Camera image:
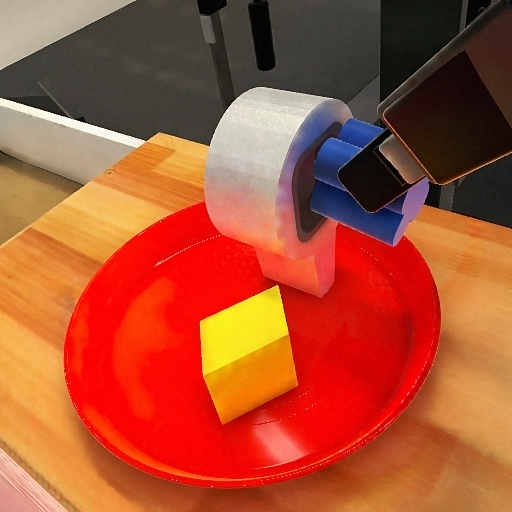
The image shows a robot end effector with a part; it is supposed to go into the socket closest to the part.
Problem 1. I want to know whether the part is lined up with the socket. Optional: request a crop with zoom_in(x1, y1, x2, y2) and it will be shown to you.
zoom_in(242, 20, 512, 290)
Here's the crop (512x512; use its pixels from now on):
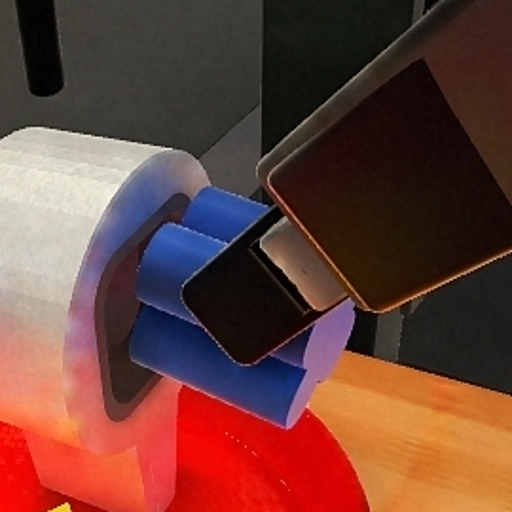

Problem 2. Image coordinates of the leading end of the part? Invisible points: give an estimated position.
(171, 275)

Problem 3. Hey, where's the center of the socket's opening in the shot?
(150, 309)

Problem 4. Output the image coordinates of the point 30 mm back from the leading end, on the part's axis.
(292, 323)

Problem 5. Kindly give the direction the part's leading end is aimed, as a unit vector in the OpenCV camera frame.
[-0.82, -0.42, 0.39]

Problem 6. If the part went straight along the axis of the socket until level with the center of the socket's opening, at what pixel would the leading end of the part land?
(153, 270)

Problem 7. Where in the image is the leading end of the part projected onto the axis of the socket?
(168, 313)

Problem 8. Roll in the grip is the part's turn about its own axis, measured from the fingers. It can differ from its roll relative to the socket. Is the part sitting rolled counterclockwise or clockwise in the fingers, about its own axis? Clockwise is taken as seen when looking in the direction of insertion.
Counterclockwise

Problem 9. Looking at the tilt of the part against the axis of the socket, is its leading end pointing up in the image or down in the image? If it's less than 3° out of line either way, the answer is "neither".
Up

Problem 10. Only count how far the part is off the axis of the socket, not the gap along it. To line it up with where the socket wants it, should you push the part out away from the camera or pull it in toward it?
Push out

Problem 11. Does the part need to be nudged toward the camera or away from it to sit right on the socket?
Away from it

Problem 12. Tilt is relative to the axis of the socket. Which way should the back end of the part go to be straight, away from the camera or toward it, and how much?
Toward the camera, 5 degrees.

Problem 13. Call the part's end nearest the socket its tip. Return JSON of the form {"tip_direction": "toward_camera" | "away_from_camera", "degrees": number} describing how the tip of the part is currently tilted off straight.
{"tip_direction": "toward_camera", "degrees": 5}

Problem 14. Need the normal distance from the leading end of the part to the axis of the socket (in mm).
9.5 mm
